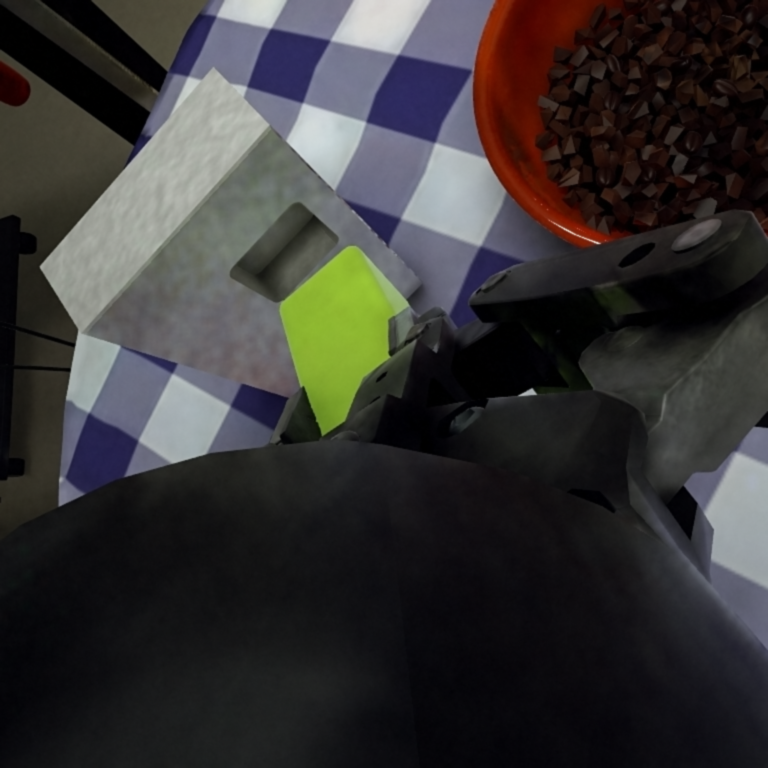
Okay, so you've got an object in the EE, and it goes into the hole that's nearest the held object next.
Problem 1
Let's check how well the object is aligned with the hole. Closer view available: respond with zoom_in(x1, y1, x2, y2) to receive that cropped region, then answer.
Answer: zoom_in(130, 130, 440, 440)
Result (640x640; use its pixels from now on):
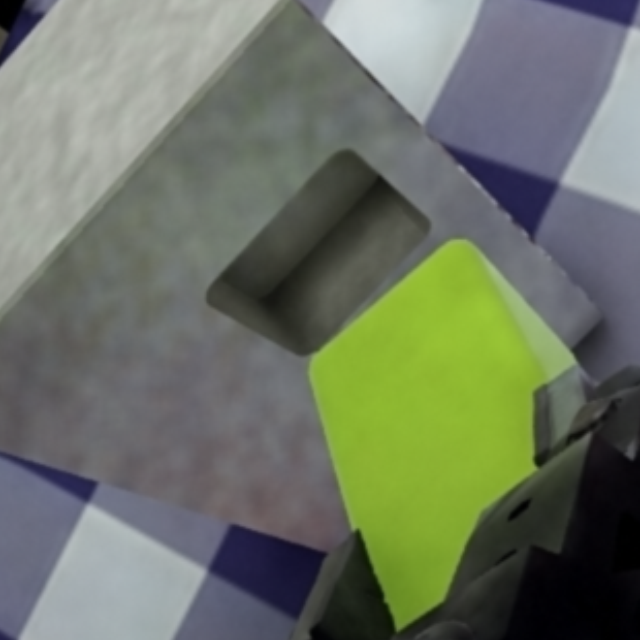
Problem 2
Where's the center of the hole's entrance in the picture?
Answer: (323,260)
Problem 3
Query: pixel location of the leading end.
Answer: (441,358)
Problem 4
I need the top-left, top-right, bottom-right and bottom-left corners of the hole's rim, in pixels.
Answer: (343,141), (437,225), (307,361), (196,299)
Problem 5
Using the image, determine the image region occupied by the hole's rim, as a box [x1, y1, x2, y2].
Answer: [196, 141, 437, 361]
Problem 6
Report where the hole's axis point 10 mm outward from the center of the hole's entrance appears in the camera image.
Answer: (356,297)
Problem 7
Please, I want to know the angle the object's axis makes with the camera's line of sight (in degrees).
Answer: 33°
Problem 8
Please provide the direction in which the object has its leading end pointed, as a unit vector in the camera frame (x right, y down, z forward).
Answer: [-0.27, -0.60, 0.76]
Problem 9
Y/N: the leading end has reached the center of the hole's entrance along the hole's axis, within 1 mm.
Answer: no
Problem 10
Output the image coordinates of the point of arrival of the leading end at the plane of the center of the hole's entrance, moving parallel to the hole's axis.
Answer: (346,250)
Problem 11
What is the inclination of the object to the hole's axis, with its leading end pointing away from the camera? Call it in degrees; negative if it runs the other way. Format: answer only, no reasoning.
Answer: 28
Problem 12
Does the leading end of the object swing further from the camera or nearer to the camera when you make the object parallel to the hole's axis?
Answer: nearer
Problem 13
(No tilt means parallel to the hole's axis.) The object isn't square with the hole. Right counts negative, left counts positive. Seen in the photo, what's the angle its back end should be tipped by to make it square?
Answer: -10°
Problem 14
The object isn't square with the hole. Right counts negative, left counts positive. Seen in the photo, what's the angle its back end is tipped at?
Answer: 10°
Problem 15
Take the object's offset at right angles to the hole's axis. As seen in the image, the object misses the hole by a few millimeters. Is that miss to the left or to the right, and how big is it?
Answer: To the right, 4.0 mm
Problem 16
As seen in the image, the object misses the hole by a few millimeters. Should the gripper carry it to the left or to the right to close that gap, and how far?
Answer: To the left, 4.0 mm
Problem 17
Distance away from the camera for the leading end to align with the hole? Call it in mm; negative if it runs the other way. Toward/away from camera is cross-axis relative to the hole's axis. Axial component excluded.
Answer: -2.0
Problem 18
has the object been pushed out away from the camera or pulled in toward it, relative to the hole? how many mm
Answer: pushed out away from the camera, 2.0 mm
